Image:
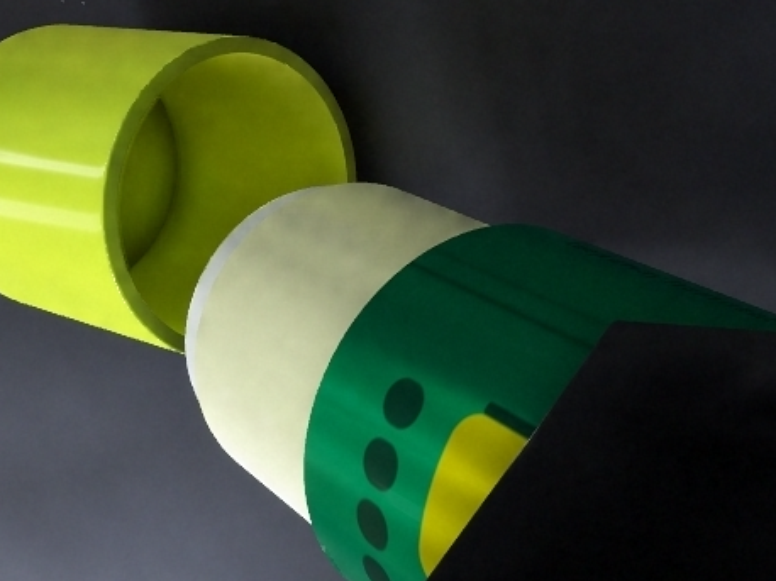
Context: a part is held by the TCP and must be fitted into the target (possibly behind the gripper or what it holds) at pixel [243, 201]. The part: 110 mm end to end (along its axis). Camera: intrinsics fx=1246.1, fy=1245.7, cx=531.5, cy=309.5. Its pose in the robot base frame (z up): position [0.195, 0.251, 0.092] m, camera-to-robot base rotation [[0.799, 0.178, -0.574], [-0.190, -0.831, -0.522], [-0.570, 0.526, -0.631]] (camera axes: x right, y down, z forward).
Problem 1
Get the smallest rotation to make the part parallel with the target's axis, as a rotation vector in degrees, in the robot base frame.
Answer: [0, 15, -1]
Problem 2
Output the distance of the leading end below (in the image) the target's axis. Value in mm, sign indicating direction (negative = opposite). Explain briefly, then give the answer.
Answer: Leading end at (315, 321), target at (243, 201)
Gap along the axis ≈ 13.4 mm
Pushed straight in, it lands at (215, 295)
Its miss has a component of 97.4 px down in the image
Scale that way ≈ 10.6 px/mm
Offset = 97.4 / 10.6 = 9.2 mm
So: 9.2
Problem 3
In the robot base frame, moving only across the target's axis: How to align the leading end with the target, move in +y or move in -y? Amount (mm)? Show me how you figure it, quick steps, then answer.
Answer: Move down in the image ≈ -9.2 mm, along [0.00, -0.77, 0.64]
Move away from the camera ≈ 0.8 mm, along [0.00, -0.64, -0.77]
y: -9.2 × -0.77 + 0.8 × -0.64 = 6.6 mm
So: +y, 6.6 mm
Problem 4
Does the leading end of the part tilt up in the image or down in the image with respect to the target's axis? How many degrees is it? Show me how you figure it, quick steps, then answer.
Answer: Leading end at (315, 321)
20 mm back along its center line: (445, 398)
If it were straight, that would be at (493, 367)
The difference has a component of 38.0 px down in the image
At about 12.91 px/mm, that's 38.0 / 12.91 = 2.9 mm
Its rear end leans asin(2.9 / 20) = 8° that way, so its leading end points up in the image
So: Up, 8 degrees
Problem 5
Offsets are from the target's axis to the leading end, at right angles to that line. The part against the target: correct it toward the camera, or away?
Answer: away
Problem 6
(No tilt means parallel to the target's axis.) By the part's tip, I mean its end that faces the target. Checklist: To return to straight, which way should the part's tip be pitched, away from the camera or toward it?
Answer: The tip should be pitched 12° toward the camera.
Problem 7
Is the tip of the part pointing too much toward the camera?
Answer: No
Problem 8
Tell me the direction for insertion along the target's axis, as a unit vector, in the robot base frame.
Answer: [-1.00, 0.00, 0.00]
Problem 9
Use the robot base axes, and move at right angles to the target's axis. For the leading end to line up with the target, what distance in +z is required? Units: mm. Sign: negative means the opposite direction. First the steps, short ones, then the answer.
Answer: Move down in the image ≈ -9.2 mm, along [0.00, -0.77, 0.64]
Move away from the camera ≈ 0.8 mm, along [0.00, -0.64, -0.77]
z: -9.2 × 0.64 + 0.8 × -0.77 = -6.5 mm
So: -6.5
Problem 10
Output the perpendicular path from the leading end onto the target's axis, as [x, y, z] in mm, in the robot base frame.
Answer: [0.0, 6.6, -6.5]
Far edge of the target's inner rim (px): (343, 228)
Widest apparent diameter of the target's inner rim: 292 px
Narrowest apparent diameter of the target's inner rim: 225 px
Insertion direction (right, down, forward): [-0.80, -0.18, 0.57]
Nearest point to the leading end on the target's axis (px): (344, 220)
